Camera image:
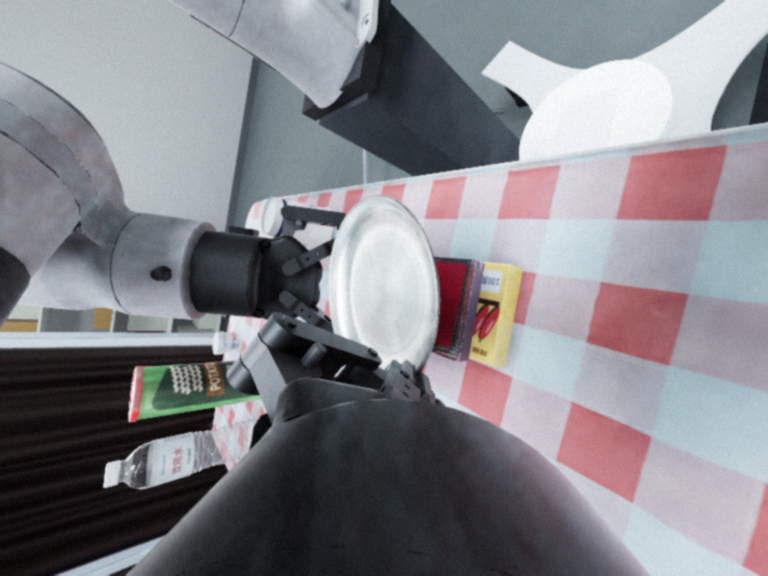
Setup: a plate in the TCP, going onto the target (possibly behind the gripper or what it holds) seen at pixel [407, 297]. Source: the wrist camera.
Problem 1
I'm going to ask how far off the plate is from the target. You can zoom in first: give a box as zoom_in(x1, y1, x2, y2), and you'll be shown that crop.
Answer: zoom_in(280, 160, 610, 490)
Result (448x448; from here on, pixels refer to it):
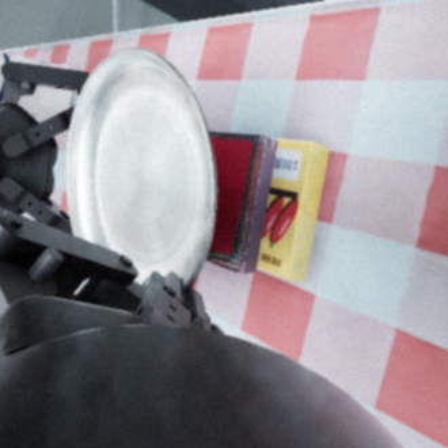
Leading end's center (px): [142, 181]
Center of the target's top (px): [173, 186]
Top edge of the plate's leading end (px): [143, 86]
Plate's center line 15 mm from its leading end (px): [119, 182]
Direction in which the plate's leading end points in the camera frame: [0.82, -0.03, 0.57]
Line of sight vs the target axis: 43°
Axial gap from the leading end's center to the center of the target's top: 46.3 mm
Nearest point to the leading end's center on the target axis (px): [120, 180]
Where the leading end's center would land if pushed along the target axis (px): [195, 188]
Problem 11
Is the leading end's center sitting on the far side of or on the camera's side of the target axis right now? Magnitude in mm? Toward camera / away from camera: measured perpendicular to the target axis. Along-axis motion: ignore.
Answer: Camera's side, 19.3 mm
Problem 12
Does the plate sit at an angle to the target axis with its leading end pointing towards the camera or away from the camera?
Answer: Towards
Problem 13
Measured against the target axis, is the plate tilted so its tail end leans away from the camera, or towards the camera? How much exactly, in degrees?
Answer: Away, 7°
